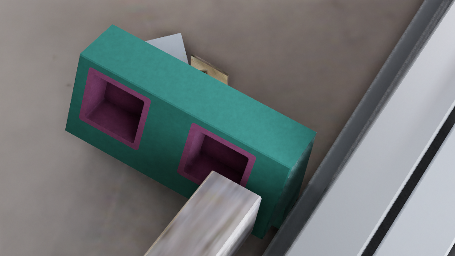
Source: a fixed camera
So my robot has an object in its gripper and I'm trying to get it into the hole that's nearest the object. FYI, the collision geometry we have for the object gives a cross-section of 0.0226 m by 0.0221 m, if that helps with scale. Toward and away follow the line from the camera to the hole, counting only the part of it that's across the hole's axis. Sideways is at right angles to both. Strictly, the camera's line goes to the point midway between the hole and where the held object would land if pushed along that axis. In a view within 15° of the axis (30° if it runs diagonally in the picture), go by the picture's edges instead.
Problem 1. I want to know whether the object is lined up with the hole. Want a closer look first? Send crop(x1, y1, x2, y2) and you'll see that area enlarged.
crop(130, 46, 340, 256)
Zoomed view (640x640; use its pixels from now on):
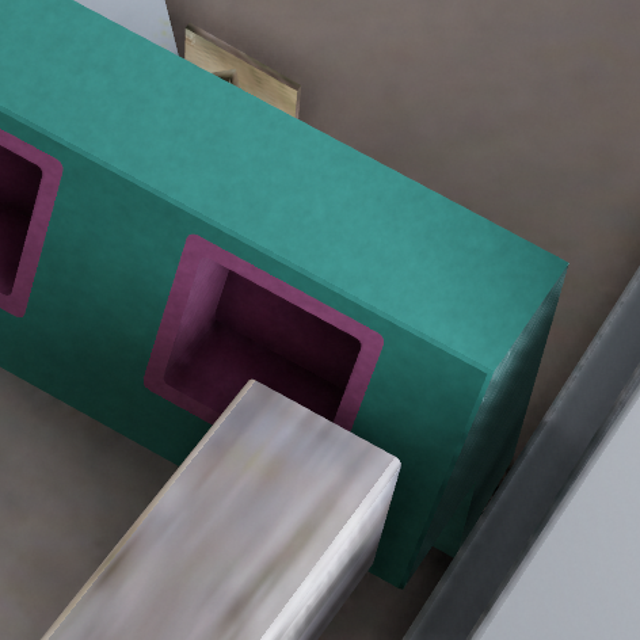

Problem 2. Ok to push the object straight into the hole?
No. Swing the object's back end 6.7 deg closer to the camera, pivoting on its leading end. Twist it 2.6 deg clockwise, as seen from its back end. Move the object 14 mm left and 1 mm closer to the camera. Then push it straight in.

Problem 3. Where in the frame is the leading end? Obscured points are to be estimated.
(311, 473)

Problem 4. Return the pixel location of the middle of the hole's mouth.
(260, 362)

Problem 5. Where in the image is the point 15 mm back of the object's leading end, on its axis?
(251, 551)

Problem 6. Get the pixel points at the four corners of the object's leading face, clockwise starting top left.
(249, 376), (402, 460), (371, 568), (224, 486)

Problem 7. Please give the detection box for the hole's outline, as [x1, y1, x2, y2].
[161, 254, 363, 466]

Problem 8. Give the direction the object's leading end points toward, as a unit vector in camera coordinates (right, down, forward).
[0.49, -0.60, 0.63]

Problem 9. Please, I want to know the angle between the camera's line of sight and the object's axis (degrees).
53.6

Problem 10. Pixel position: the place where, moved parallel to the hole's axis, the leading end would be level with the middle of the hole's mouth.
(342, 430)
